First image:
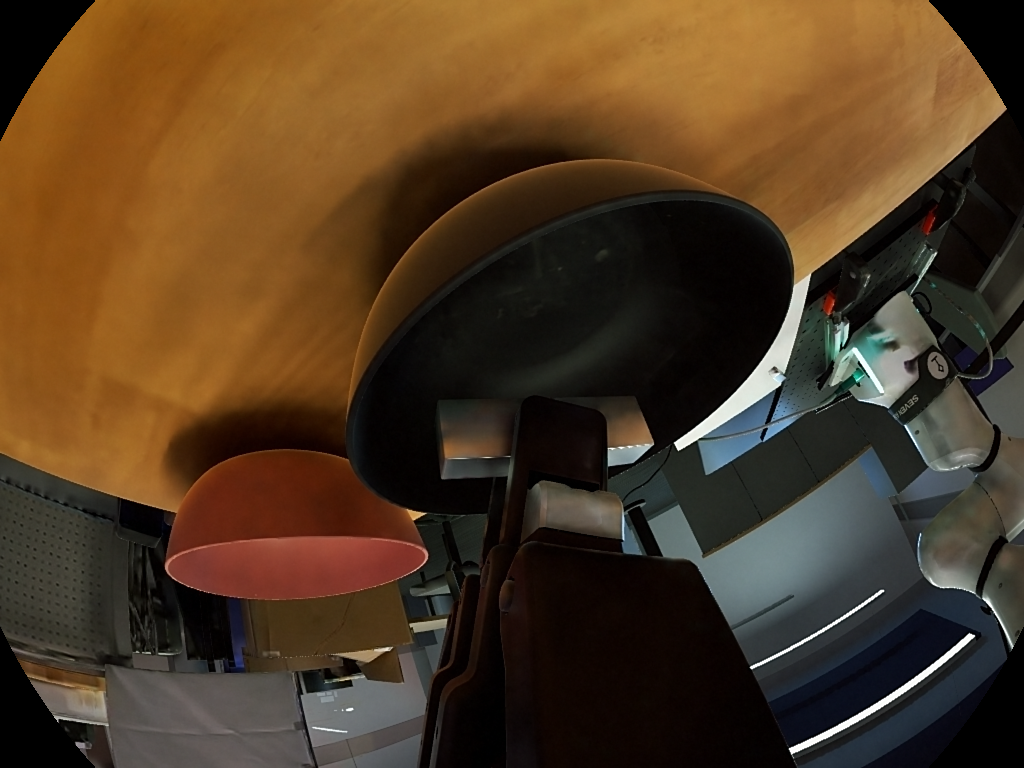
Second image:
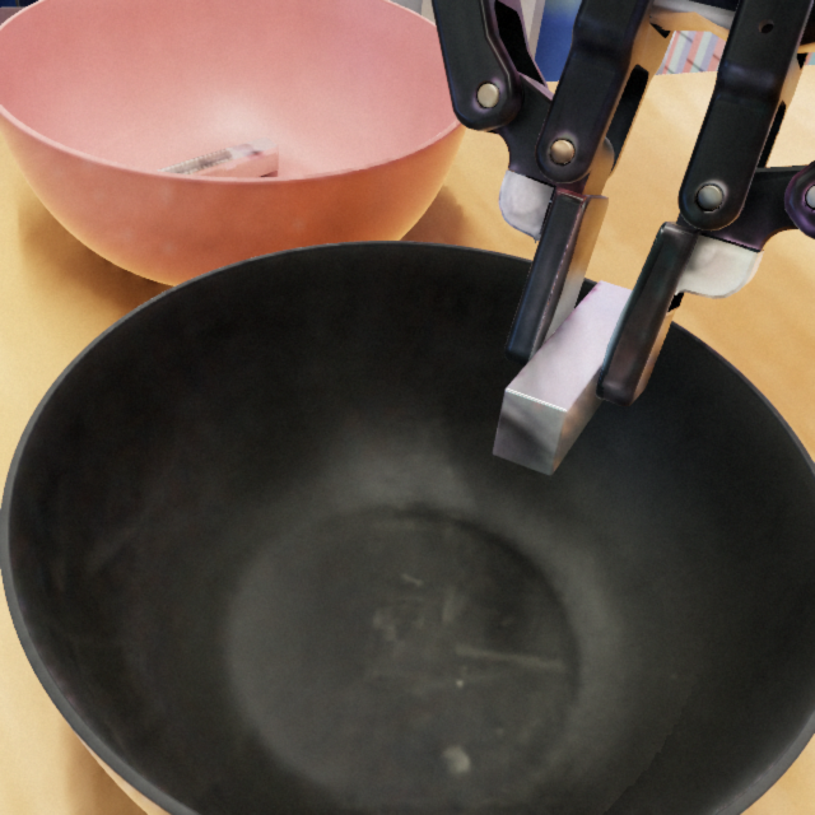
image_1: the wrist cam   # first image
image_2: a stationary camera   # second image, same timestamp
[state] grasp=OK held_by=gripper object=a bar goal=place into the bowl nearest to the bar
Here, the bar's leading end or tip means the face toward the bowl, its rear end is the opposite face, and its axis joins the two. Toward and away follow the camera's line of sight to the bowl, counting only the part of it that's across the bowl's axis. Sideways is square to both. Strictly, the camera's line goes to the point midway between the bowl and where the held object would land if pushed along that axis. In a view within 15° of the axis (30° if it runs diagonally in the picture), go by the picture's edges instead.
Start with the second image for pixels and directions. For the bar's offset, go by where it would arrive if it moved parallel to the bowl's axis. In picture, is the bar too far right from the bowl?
Yes
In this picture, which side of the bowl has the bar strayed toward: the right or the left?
It has strayed toward the right.
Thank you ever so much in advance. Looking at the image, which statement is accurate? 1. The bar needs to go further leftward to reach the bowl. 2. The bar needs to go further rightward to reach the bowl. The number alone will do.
1
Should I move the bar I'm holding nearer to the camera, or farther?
I should move it nearer.
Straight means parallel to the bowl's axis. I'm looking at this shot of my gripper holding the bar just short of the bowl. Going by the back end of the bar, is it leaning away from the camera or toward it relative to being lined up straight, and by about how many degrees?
Away from the camera, 8°
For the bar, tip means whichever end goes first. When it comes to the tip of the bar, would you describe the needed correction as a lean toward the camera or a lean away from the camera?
Away
